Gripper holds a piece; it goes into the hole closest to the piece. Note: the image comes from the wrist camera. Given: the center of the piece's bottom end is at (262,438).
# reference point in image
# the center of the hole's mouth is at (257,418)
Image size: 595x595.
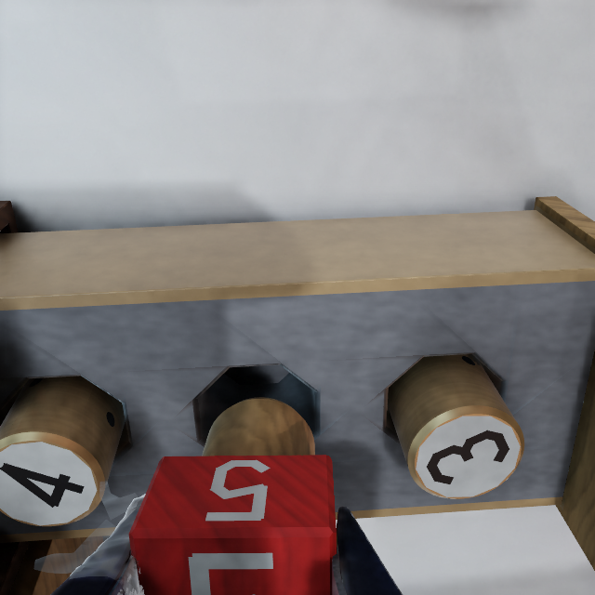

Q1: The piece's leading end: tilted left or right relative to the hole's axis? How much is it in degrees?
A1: 5° right
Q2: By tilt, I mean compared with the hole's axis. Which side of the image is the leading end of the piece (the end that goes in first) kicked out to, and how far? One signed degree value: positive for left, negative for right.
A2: -5°
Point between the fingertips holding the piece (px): (244,537)
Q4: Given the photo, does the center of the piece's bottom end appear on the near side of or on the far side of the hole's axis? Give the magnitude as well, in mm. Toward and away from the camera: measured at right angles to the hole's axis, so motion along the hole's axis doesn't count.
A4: 2 mm to the far side
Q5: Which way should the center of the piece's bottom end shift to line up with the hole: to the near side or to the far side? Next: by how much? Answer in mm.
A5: 2 mm to the near side
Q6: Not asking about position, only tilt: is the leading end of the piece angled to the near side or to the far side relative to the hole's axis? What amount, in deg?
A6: 8° to the far side
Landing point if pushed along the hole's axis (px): (261,426)
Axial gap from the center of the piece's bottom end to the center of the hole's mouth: 4 mm
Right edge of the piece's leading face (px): (310,439)
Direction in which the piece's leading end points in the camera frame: [0.02, -0.30, 0.95]
